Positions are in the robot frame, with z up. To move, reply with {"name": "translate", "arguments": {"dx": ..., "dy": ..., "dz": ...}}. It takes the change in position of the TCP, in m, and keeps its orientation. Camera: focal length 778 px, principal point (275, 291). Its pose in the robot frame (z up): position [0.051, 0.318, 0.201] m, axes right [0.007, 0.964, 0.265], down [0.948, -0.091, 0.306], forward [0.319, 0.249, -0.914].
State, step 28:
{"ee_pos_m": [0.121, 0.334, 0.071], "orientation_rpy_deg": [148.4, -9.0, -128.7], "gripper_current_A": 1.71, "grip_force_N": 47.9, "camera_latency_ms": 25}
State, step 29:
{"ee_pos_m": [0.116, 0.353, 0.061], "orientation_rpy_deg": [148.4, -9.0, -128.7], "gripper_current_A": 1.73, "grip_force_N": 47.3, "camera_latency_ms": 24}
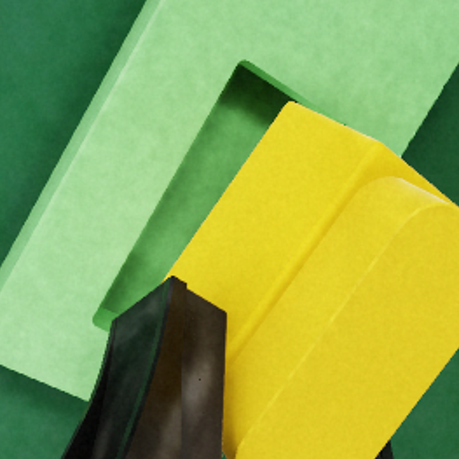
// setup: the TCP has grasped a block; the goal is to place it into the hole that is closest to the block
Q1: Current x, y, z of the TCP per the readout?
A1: [0.116, 0.353, 0.061]
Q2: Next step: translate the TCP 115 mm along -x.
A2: {"name": "translate", "arguments": {"dx": -0.115, "dy": 0.000, "dz": 0.000}}
